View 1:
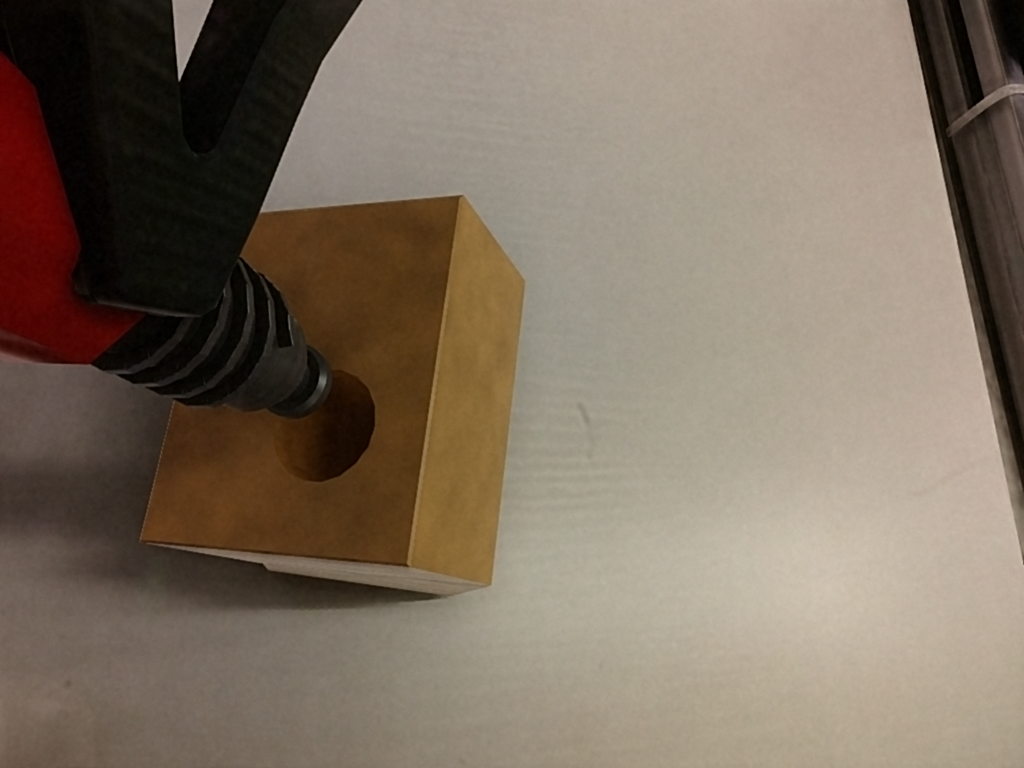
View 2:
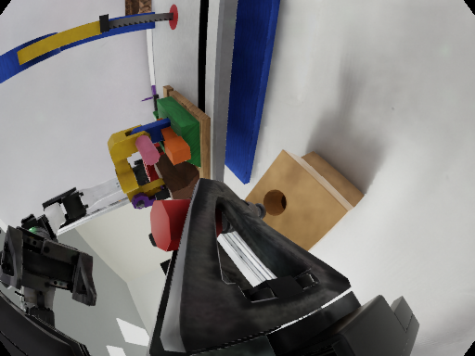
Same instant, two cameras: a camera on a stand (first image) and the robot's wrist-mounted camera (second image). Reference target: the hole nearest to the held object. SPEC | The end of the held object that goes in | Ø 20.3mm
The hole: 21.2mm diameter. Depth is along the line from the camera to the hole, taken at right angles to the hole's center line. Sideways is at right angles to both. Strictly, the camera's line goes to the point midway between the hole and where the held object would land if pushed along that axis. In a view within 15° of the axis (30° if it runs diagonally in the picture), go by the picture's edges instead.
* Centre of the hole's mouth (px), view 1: (323, 424)
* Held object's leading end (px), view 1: (300, 384)
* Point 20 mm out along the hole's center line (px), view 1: (255, 391)
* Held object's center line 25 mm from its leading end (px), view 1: (206, 329)
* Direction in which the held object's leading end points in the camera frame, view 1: [0.24, 0.29, 0.93]
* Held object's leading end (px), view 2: (260, 211)
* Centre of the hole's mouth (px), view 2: (274, 202)
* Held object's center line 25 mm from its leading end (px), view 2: (236, 215)
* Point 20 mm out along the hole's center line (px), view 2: (260, 203)
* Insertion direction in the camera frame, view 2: [0.64, 0.07, 0.76]
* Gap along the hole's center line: 17.0 mm
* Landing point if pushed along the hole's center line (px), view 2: (271, 209)
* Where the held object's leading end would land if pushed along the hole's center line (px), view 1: (353, 413)
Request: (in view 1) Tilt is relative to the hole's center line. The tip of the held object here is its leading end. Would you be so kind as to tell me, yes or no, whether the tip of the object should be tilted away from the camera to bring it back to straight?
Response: No
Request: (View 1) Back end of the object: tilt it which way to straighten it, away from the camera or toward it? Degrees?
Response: Away from the camera, 5°
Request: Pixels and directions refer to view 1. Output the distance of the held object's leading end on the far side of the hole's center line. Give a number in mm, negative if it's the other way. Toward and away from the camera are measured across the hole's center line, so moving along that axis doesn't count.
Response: -4.6
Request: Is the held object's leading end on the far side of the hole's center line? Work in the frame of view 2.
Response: Yes
